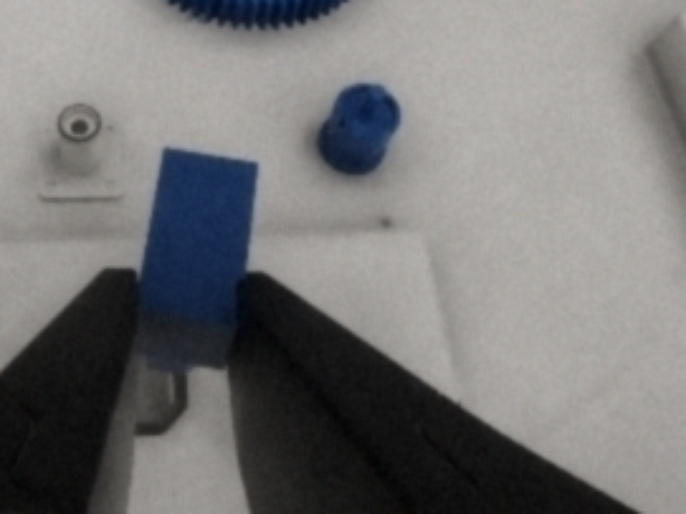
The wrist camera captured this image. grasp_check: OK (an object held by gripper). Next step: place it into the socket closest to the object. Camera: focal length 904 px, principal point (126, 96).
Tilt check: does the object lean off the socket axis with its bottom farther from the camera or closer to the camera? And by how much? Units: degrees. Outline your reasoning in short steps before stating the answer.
Bottom at (184, 312)
20 mm back along its center line: (195, 256)
If it were straight, that would be at (196, 260)
The difference has a component of 3.1 px farther from the camera
At about 7.57 px/mm, that's 3.1 / 7.57 = 0.4 mm
Its upper end leans asin(0.4 / 20) = 1° that way, so its bottom points closer to the camera
Answer: 1° closer
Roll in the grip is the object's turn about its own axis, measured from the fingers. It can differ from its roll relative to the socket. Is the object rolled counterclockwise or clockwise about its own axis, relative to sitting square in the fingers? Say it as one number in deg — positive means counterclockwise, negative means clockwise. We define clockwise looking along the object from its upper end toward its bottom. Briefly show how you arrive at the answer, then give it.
Across its bottom, its midline runs from (156, 306) to (211, 317)
Square in the fingers, that would run from (156, 311) to (211, 312)
So it's rolled about 10° clockwise
Answer: -10
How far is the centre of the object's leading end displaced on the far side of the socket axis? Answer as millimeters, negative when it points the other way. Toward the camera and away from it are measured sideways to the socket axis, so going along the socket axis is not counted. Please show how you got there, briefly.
Bottom at (184, 312), socket at (144, 366)
Gap along the axis ≈ 33.8 mm
Pushed straight in, it lands at (169, 374)
Its miss has a component of 1.7 px closer to the camera
Scale that way ≈ 5.75 px/mm
Offset = 1.7 / 5.75 = 0.3 mm
Answer: -0.3
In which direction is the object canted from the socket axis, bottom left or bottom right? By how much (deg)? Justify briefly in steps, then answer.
Bottom at (184, 312)
20 mm back along its center line: (195, 256)
If it were straight, that would be at (196, 260)
The difference has a component of 2.4 px left
At about 8.11 px/mm, that's 2.4 / 8.11 = 0.3 mm
Its upper end leans asin(0.3 / 20) = 1° that way, so its bottom points right
Answer: 1° right
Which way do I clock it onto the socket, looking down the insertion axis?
Counterclockwise
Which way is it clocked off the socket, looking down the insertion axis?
Clockwise
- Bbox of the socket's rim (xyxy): [115, 315, 174, 422]
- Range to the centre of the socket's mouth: 16.5 cm
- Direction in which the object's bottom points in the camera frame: [-0.01, 0.54, 0.84]
